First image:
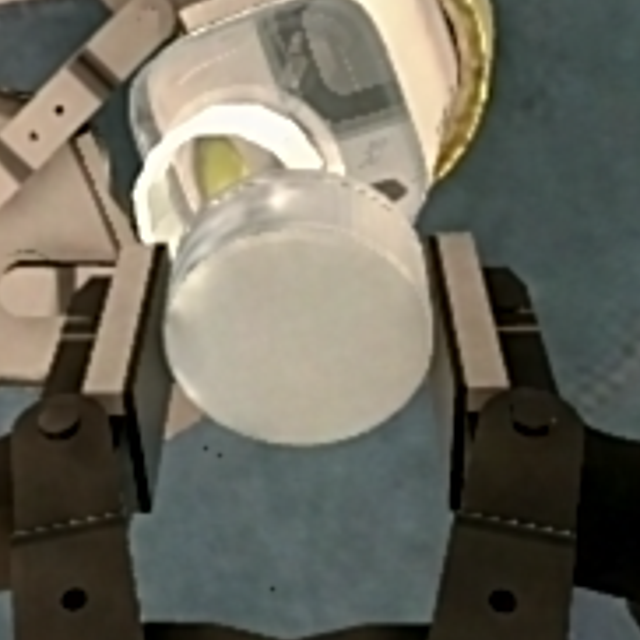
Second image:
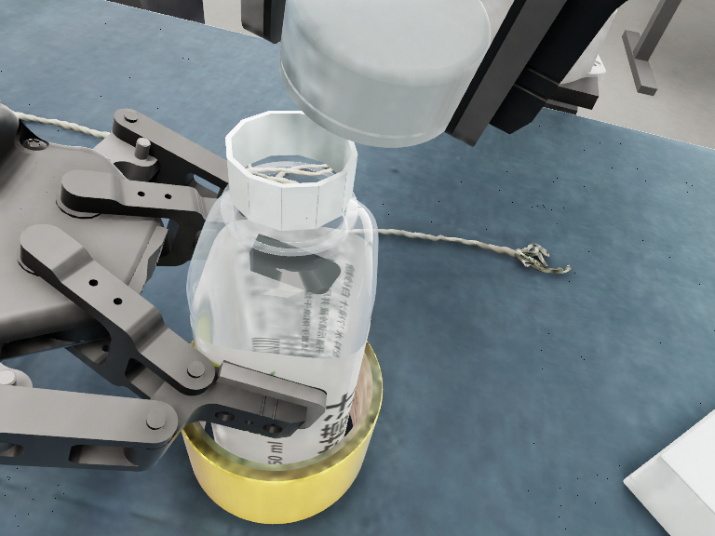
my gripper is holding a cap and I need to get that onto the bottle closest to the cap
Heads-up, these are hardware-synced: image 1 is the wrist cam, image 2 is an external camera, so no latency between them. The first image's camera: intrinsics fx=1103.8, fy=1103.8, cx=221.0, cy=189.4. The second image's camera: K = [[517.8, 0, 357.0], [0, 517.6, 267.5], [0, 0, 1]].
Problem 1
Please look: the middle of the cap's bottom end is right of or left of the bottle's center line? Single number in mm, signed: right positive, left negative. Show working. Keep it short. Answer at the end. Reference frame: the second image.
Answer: Leading end at [372, 76], bottle at [291, 145]
Gap along the axis ≈ 26.2 mm
Pushed straight on, it lands at [357, 172]
Its miss has a component of 68.0 px right
Scale that way ≈ 3.86 px/mm
Offset = 68.0 / 3.86 = 17.6 mm
=> 17.6

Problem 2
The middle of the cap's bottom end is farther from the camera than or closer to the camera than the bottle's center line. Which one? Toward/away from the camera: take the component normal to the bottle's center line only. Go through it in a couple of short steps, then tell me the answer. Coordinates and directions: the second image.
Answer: The second image: leading end at [372, 76], bottle at [291, 145]
The first image: leading end at [298, 278], bottle at [223, 212]
Let g be the gap along the axis, d the offset away from the second image's camera, and s the offset to the right in the second image
s ≈ 17.6 mm
In the second image it looks 15.8 mm out along the axis: 0.82 g + 0.57 d - 0.04 s = 15.8
In the first image it looks 16.1 mm across the axis (right is positive): -0.87 d + 0.5 s = 16.1
Solving: g = 26.0 mm, d = -8.4 mm
=> Closer

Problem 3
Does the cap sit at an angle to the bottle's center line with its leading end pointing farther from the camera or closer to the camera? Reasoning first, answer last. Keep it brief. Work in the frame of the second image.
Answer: If it were straight, the cap would be seen about 63° from end-on
It's seen about 50° from end-on
Its back end leans 63 - 50 = 13° closer to the camera, so its leading end points farther from the camera
=> Farther

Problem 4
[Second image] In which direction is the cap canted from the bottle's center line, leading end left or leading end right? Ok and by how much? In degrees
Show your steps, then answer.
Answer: Leading end at [372, 76]
10 mm back along its center line: [383, 37]
If it were straight, that would be at [379, 30]
The difference has a component of 4.6 px right
At about 4.9 px/mm, that's 4.6 / 4.9 = 0.9 mm
Its back end leans asin(0.9 / 10) = 5° that way, so its leading end points left
=> 5° left
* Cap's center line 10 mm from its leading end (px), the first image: [297, 313]
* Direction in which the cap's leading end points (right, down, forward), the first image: [0.08, -0.47, 0.88]
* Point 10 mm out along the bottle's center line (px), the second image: [293, 111]
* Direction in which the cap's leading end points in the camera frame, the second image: [-0.21, 0.47, 0.86]
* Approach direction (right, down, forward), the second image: [-0.12, 0.67, 0.74]
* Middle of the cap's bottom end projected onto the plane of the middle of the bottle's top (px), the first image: [326, 223]
